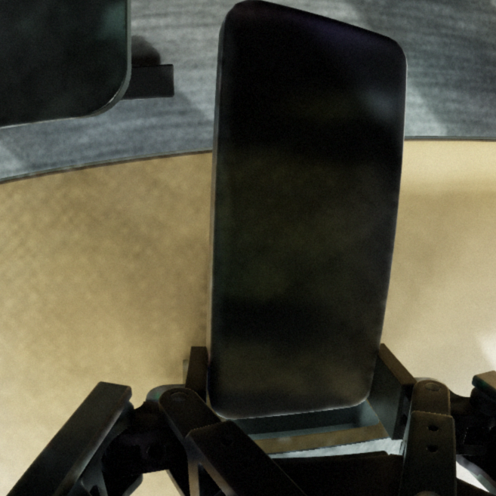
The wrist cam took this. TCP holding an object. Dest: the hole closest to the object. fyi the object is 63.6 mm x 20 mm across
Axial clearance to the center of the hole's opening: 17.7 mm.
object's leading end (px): (287, 402)
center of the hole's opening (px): (302, 417)
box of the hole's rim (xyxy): [224, 393, 381, 441]
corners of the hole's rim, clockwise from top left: (224, 407), (362, 393), (381, 423), (229, 441)
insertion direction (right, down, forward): [-0.01, 0.94, 0.33]
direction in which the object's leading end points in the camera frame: [-0.04, 0.94, 0.33]
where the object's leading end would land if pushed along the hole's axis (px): (284, 435)
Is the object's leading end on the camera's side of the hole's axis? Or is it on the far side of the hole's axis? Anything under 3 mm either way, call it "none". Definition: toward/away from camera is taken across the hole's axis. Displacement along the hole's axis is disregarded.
camera's side
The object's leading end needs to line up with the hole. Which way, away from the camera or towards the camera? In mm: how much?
13.1 mm away
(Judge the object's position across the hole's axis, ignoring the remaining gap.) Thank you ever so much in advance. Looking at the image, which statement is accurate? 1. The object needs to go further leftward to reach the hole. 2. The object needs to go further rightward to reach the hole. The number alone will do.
2
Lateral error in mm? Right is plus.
-6.9 mm
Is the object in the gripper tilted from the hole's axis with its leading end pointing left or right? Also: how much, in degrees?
1° left
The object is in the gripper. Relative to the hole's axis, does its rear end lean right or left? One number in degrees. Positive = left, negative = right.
-1
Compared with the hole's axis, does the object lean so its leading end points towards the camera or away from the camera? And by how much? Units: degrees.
0°
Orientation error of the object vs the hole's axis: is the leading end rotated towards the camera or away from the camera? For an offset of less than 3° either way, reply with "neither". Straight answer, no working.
neither
